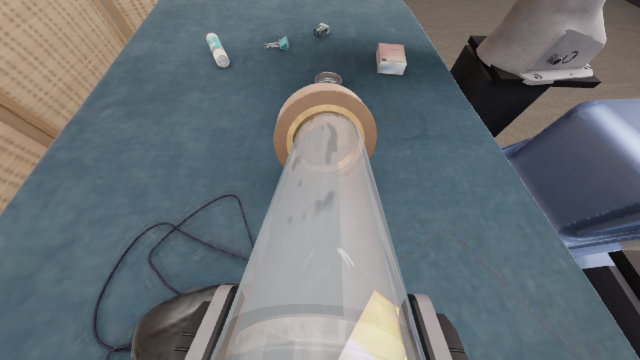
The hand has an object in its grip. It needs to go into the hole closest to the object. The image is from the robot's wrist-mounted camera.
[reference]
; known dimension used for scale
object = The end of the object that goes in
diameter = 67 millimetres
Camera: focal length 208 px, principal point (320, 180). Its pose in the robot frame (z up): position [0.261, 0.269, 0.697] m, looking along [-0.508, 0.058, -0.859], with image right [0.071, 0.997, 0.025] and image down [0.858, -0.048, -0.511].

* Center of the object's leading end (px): (328, 146)
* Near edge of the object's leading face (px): (321, 113)
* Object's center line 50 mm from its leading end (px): (327, 174)
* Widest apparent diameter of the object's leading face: 67 px
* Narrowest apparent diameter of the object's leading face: 61 px
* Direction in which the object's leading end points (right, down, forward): [0.05, -0.57, 0.82]
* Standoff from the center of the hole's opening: 13.3 mm
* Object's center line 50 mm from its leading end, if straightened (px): (335, 174)
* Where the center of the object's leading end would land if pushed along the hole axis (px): (327, 140)
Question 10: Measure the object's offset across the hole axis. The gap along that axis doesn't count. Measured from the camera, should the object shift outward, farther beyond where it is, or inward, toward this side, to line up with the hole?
Outward
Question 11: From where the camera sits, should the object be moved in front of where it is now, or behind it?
behind
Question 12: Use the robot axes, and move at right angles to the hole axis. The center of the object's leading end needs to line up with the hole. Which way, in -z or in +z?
-z
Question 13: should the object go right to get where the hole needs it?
no
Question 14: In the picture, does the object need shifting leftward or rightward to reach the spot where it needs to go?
It needs shifting leftward.
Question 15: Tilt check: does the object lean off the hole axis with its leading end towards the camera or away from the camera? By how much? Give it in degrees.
Away, 2°
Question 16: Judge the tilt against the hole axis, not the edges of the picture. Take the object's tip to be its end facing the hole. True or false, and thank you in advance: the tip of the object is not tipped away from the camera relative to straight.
False
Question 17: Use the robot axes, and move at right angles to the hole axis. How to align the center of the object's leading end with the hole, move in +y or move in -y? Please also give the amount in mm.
-y, 1.5 mm
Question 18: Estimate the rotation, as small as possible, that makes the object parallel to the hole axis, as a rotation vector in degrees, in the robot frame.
[-3, 1, 7]
